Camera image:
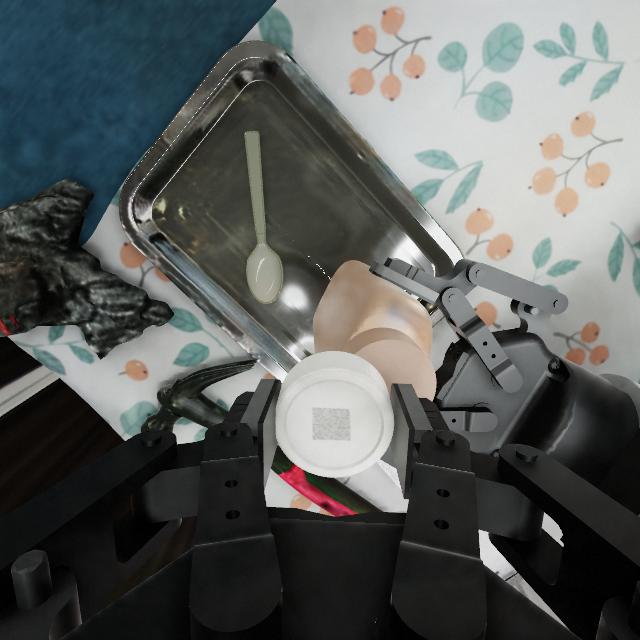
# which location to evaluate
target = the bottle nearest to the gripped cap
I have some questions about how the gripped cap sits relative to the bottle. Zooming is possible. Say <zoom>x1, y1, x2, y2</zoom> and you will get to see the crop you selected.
<zoom>170, 240, 490, 560</zoom>
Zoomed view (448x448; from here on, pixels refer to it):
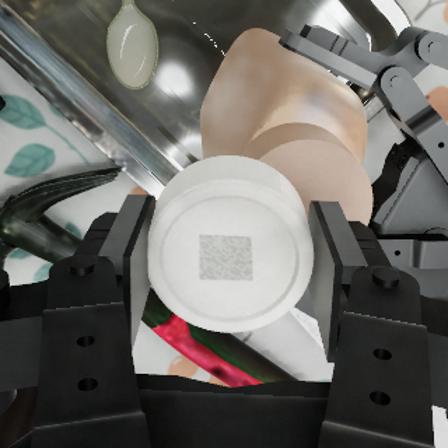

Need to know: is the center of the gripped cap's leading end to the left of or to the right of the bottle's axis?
Left

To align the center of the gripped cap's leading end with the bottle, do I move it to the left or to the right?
Right
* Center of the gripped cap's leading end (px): (229, 228)
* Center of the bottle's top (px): (305, 204)
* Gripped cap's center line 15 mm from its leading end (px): (229, 255)
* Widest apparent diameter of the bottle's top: 136 px
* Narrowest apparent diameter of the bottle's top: 126 px
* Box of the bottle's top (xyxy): [239, 139, 372, 266]
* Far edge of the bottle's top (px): (323, 264)
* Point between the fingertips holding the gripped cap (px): (231, 241)
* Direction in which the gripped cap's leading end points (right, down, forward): [0.03, -0.25, 0.97]
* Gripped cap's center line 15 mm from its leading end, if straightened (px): (233, 253)
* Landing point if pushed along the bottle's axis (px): (228, 223)
